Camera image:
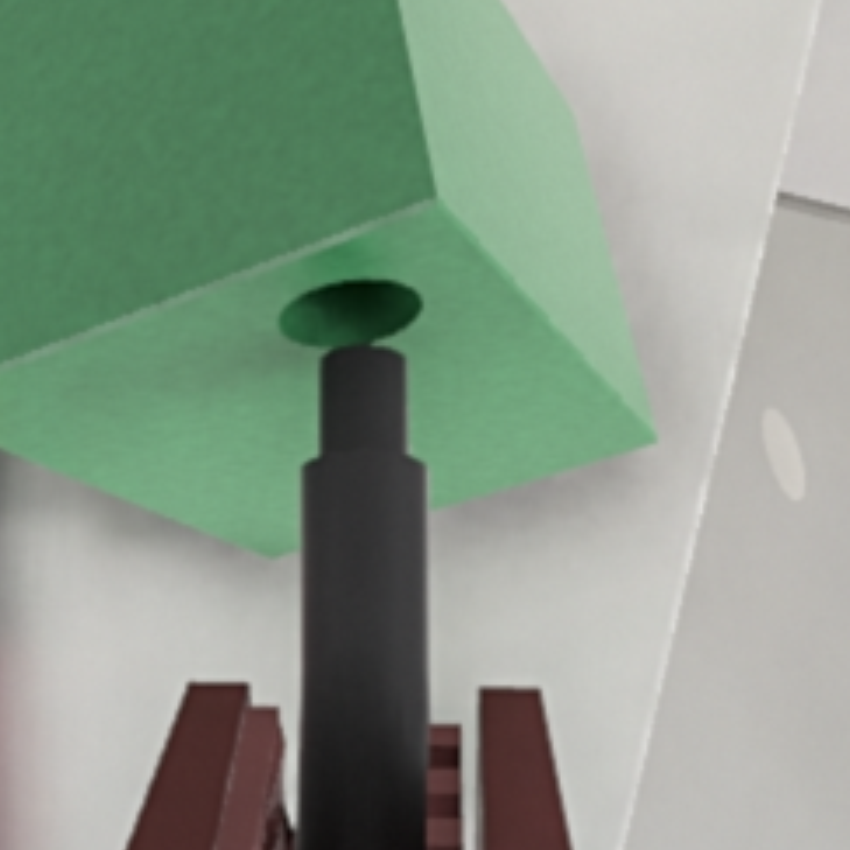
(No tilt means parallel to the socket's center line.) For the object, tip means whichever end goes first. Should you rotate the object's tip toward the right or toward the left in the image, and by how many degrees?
Toward the left, 8°
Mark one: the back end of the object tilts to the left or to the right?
left
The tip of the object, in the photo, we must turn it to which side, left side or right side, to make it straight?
left
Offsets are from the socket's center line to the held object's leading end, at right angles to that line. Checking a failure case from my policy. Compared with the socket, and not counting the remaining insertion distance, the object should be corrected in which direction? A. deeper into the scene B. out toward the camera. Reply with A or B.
B
